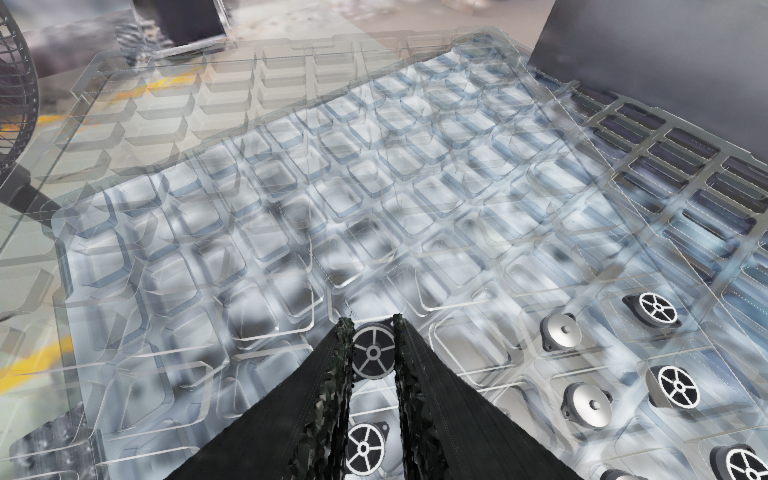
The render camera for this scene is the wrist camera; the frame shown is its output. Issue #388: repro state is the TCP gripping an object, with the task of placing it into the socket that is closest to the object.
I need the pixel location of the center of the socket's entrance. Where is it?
(374, 359)
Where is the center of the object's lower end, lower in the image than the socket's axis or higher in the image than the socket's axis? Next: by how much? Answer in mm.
0.0 mm
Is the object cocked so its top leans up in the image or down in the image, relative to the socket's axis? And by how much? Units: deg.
22.7° down
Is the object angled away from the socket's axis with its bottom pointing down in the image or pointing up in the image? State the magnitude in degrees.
22.7° up
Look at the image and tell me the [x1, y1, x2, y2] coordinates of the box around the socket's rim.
[328, 324, 424, 399]
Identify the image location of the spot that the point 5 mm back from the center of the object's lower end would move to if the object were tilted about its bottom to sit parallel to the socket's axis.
(373, 345)
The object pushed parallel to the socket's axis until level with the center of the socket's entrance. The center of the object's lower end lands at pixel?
(375, 359)
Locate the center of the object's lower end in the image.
(373, 347)
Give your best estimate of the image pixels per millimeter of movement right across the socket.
2.1
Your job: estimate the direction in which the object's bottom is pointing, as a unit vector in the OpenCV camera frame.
[-0.02, 0.14, 0.99]
